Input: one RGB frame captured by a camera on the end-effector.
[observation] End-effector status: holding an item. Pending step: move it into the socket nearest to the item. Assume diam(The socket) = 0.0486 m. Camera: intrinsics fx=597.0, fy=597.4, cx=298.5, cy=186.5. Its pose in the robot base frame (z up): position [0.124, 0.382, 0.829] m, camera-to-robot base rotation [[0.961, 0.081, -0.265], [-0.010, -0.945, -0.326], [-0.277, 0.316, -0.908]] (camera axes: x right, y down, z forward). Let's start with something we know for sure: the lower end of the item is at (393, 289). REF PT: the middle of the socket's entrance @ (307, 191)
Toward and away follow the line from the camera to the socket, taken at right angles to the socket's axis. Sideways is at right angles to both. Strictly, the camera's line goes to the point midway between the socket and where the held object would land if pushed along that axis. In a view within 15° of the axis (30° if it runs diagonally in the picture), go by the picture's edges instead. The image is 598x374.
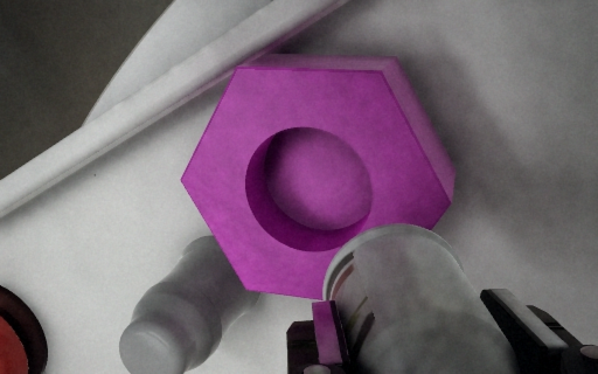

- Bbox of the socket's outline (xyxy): [245, 126, 372, 251]
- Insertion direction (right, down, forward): [0.28, -0.32, 0.91]
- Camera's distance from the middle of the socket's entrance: 22.0 cm
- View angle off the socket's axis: 25 degrees
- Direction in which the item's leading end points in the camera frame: [-0.04, -0.28, 0.96]
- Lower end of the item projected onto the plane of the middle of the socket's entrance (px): (406, 243)
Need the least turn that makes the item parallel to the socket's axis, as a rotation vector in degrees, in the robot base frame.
[2, -18, 0]
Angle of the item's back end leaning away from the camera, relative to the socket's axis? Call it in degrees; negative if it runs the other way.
-10
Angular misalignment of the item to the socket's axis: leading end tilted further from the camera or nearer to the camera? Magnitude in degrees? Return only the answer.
10 degrees further
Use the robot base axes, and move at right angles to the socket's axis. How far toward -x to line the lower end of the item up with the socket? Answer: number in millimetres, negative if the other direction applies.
37.1
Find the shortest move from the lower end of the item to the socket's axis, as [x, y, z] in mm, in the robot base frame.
[-37.1, 16.8, 0.0]
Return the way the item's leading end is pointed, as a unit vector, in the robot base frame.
[-0.31, -0.04, -0.95]
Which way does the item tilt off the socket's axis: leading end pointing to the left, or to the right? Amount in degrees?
16 degrees left
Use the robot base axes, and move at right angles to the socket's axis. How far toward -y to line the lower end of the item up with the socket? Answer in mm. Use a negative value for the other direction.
-16.8
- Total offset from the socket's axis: 40.7 mm
